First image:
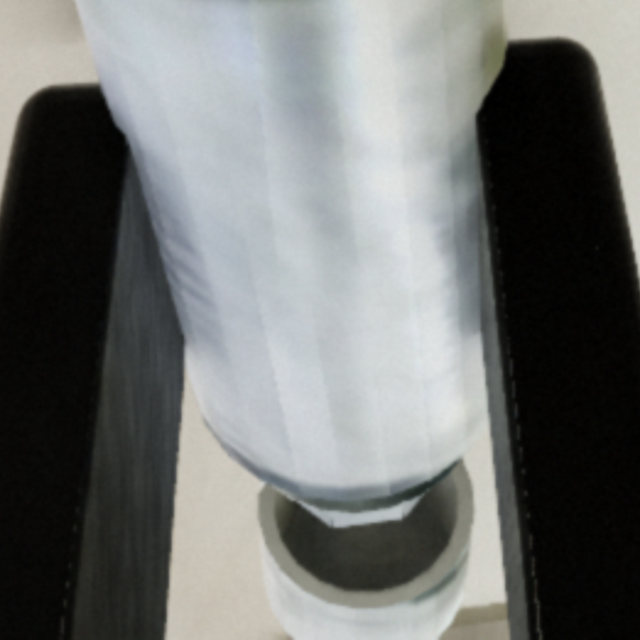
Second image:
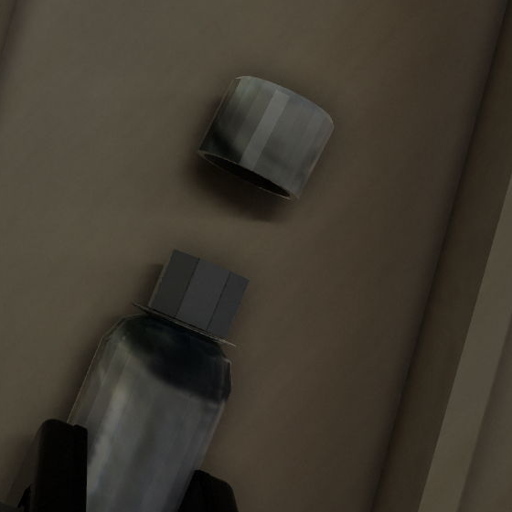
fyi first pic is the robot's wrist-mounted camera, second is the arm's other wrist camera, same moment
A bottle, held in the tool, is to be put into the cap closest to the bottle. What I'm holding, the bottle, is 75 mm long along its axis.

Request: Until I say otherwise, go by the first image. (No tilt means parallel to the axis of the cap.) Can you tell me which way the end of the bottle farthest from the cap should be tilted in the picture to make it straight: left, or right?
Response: Right
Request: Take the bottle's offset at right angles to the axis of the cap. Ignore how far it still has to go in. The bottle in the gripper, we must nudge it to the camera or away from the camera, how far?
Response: Away from the camera, 2.3 mm.
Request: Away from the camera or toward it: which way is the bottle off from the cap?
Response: toward
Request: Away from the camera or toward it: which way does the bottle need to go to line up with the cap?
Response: away
